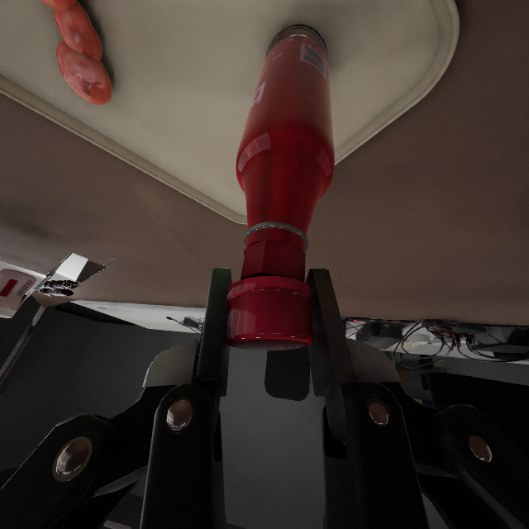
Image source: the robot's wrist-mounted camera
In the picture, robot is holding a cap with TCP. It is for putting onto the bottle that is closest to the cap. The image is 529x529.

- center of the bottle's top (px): [271, 286]
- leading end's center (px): [268, 293]
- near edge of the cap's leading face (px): [270, 275]
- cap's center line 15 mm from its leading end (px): [269, 337]
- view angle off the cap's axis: 70°
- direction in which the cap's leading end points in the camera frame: [0.00, -0.88, 0.47]
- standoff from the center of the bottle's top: 3.3 mm
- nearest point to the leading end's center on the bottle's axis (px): [270, 295]
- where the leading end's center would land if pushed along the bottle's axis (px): [269, 284]
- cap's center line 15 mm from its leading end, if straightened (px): [263, 337]

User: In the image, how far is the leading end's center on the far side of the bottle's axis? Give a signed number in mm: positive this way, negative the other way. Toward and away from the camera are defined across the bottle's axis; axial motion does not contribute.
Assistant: -1.5

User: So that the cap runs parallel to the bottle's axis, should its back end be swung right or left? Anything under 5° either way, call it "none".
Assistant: left

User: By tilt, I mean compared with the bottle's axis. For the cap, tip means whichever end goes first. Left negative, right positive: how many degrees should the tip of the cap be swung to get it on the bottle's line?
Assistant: 7°
